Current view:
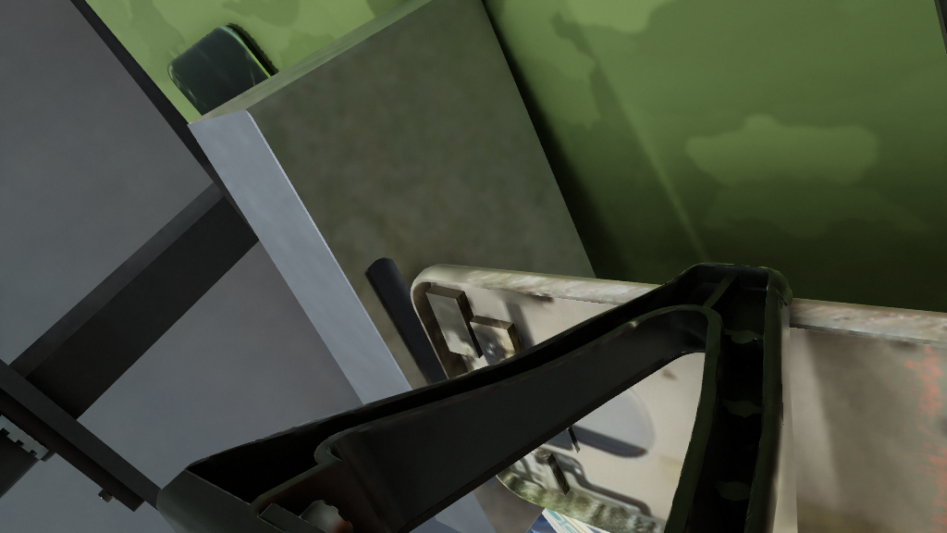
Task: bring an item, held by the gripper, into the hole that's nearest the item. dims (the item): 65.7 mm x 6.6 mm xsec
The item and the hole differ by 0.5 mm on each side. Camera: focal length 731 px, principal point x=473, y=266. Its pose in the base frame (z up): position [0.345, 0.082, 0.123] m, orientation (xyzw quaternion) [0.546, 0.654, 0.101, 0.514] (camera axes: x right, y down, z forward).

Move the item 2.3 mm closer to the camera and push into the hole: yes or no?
No. Tilt the item's back end 4° closer to the camera, pivoting on its leading end. Then make that move, and guide it straight in.
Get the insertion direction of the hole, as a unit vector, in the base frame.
[0.47, -0.88, 0.00]
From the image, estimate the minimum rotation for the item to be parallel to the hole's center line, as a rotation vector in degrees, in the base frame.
[2, 1, 4]
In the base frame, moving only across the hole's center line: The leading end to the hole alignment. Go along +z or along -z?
+z
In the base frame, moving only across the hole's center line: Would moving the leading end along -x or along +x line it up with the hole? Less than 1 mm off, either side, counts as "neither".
-x
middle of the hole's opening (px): x=441, y=378
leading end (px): x=459, y=383
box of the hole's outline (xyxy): [362, 250, 507, 489]
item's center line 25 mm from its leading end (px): x=545, y=405
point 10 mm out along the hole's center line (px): x=470, y=386
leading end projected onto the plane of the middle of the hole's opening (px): x=449, y=380
